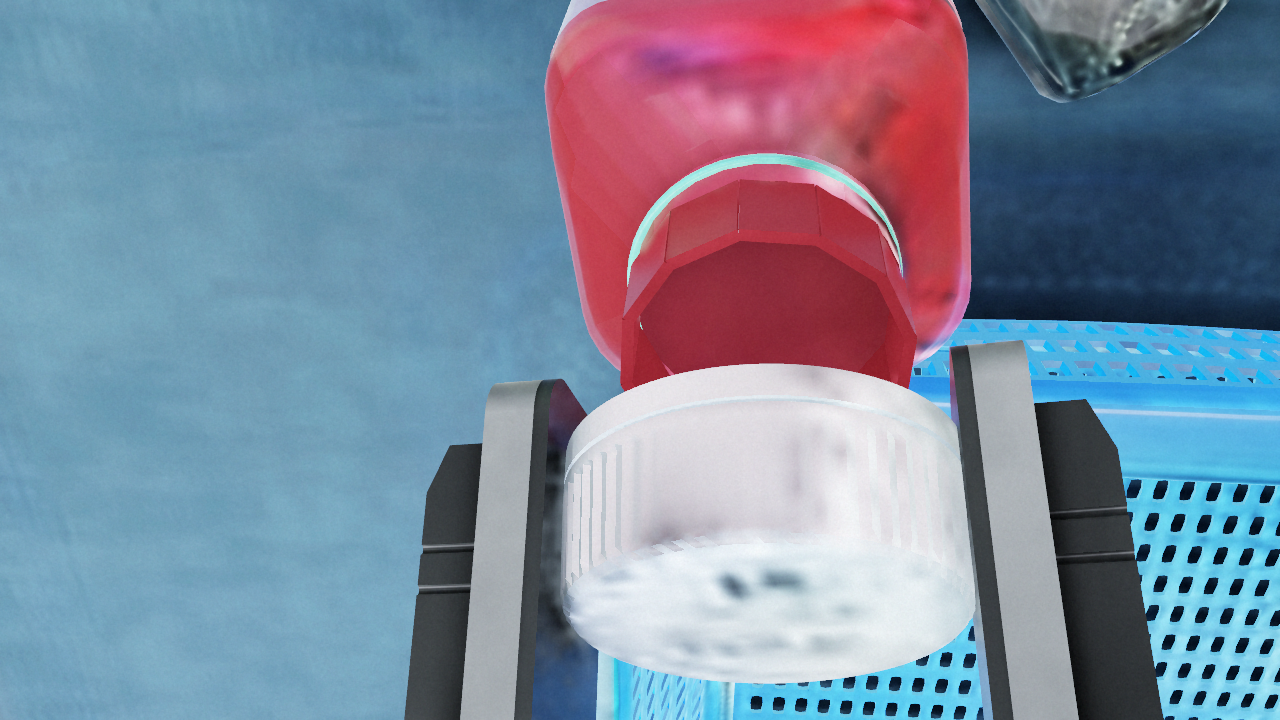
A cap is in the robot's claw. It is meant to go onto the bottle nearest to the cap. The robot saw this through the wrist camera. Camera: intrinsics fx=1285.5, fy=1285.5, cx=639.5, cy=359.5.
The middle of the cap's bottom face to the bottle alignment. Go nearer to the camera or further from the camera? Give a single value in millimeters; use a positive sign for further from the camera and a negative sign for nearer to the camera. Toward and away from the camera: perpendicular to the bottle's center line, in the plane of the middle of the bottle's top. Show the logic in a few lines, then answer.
Leading end at [762, 466], bottle at [765, 362]
Gap along the axis ≈ 20.2 mm
Pushed straight on, it lands at [761, 360]
Its miss has a component of 1.8 px nearer to the camera
Scale that way ≈ 7.37 px/mm
Offset = 1.8 / 7.37 = 0.2 mm
Answer: 0.2
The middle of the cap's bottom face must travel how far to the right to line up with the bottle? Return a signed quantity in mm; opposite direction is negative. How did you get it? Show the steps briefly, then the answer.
Leading end at [762, 466], bottle at [765, 362]
Gap along the axis ≈ 20.2 mm
Pushed straight on, it lands at [761, 360]
Its miss has a component of 4.5 px to the left
Scale that way ≈ 8.75 px/mm
Offset = 4.5 / 8.75 = 0.5 mm
Answer: 0.5
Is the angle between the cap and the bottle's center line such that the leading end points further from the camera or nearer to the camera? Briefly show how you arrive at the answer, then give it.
Leading end at [762, 466]
10 mm back along its center line: [765, 557]
If it were straight, that would be at [763, 529]
The difference has a component of 35.6 px further from the camera
At about 8.01 px/mm, that's 35.6 / 8.01 = 4.4 mm
Its tail end leans asin(4.4 / 10) = 26° that way, so its leading end points nearer to the camera
Answer: nearer
